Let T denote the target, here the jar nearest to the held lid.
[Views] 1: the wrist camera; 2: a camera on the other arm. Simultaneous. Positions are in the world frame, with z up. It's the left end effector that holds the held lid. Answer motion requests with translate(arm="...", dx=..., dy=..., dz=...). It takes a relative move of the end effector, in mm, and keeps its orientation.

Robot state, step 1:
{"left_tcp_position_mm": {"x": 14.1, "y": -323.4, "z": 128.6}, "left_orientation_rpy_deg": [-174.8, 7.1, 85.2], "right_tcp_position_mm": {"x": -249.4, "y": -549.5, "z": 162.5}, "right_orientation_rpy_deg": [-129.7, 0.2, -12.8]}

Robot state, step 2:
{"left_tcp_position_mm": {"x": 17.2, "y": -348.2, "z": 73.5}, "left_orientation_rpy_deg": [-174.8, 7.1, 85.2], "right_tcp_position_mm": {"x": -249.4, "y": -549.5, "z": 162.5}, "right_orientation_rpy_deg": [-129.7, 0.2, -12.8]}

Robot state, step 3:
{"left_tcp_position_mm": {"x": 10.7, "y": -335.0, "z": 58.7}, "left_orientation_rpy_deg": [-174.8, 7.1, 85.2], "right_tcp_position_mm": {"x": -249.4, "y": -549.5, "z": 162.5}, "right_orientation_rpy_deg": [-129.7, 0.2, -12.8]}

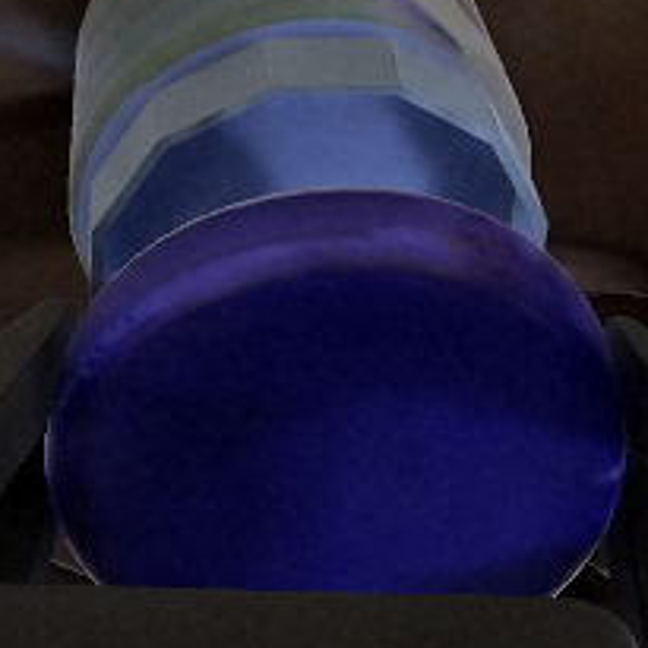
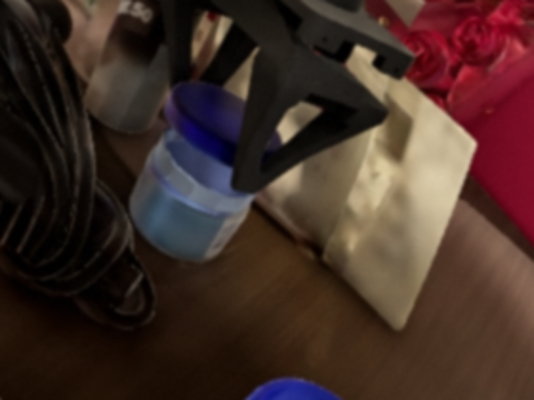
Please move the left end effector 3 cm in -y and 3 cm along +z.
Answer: translate(arm="left", dx=0.0, dy=-30.0, dz=30.0)

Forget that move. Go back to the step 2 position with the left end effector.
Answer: translate(arm="left", dx=6.5, dy=-13.2, dz=14.8)

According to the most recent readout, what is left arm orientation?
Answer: [-174.8, 7.1, 85.2]
